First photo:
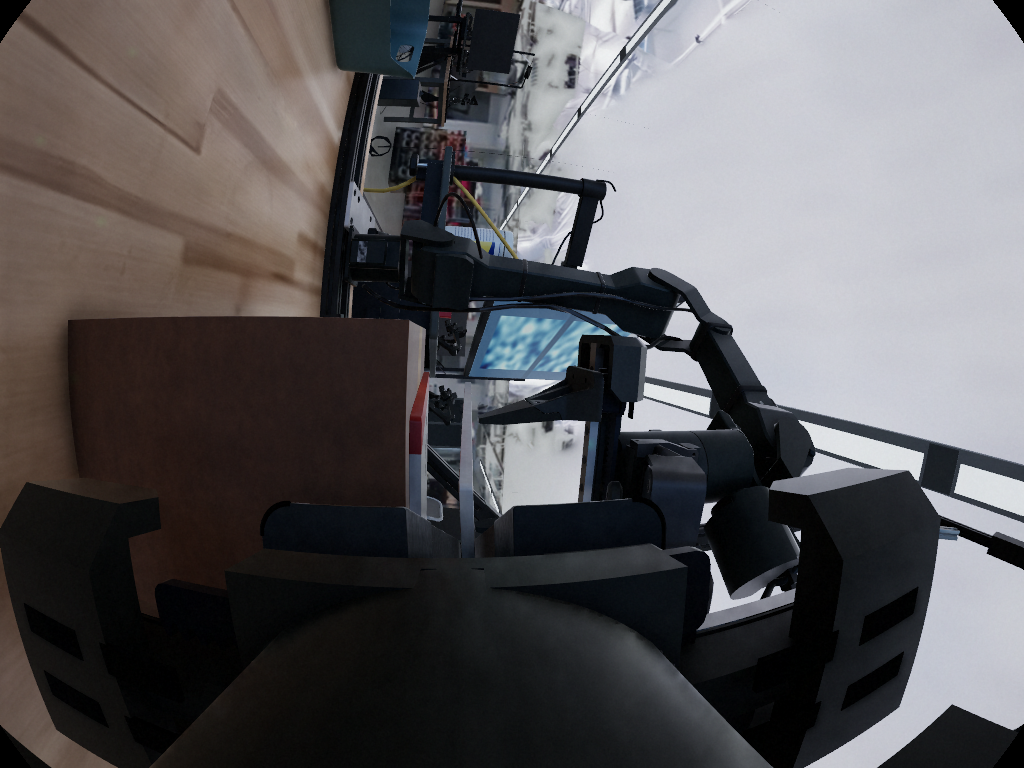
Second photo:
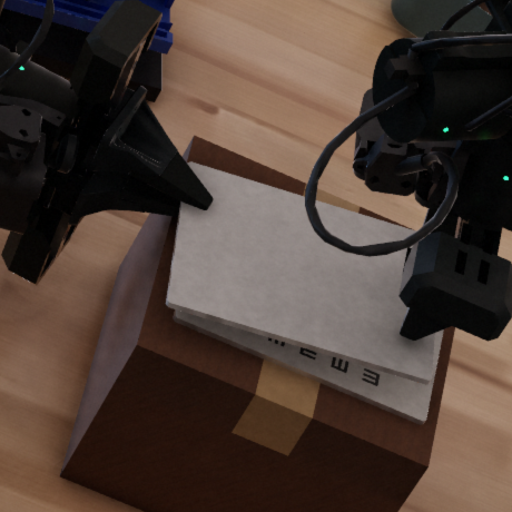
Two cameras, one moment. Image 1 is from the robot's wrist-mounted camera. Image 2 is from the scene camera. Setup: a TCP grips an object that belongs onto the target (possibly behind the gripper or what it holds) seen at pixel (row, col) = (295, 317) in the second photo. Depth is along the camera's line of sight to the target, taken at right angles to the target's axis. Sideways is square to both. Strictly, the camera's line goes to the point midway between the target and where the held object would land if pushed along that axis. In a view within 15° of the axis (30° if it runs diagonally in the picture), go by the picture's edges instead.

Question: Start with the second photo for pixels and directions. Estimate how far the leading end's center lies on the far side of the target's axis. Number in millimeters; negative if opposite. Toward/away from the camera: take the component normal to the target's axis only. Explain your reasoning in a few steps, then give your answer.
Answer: The second photo: leading end at [306, 274], target at [317, 295]
The first photo: leading end at [466, 533], target at [425, 505]
Let g be the gap along the axis, d the offset away from the second photo's camera, and s the offset to the right in the second photo
s ≈ -12.6 mm
In the second photo it looks 7.1 mm out along the axis: 0.74 g + 0.67 d = 7.1
In the first photo it looks 14.2 mm across the axis (down is positive): -0.98 d - 0.17 s = 14.2
Solving: g = 20.7 mm, d = -12.3 mm
=> -12.3
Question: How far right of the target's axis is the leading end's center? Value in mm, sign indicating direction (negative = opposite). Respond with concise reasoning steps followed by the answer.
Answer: Leading end at [306, 274], target at [317, 295]
Gap along the axis ≈ 20.8 mm
Pushed straight on, it lands at [292, 296]
Its miss has a component of 21.5 px left
Scale that way ≈ 1.7 px/mm
Offset = 21.5 / 1.7 = 12.6 mm
=> -12.6
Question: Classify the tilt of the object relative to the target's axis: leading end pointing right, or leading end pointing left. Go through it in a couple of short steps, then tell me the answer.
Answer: Leading end at [306, 274]
10 mm back along its center line: [311, 262]
If it were straight, that would be at [312, 263]
The difference has a component of 1.6 px left
At about 1.72 px/mm, that's 1.6 / 1.72 = 0.9 mm
Its rear end leans asin(0.9 / 10) = 5° that way, so its leading end points right
=> right
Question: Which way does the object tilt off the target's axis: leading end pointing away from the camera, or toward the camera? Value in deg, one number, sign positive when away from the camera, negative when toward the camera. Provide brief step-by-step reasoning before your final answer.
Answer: If it were straight, the object would be seen about 48° from end-on
It's seen about 50° from end-on
Its rear end leans 50 - 48 = 2° away from the camera, so its leading end points toward the camera
=> -2
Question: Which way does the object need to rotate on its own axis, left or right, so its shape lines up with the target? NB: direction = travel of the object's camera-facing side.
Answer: left
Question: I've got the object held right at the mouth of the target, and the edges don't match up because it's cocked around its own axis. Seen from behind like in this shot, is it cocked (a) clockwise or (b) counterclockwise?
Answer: b
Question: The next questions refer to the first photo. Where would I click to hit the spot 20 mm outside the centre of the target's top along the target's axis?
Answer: [462, 505]
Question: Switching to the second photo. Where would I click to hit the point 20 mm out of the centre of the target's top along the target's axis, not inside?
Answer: [331, 274]
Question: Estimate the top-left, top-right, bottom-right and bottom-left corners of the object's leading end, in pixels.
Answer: [185, 165], [440, 243], [429, 386], [165, 306]
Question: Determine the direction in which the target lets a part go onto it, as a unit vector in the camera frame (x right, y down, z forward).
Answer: [-0.41, 0.63, 0.66]
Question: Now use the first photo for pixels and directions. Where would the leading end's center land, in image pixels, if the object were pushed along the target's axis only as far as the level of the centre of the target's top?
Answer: [424, 533]
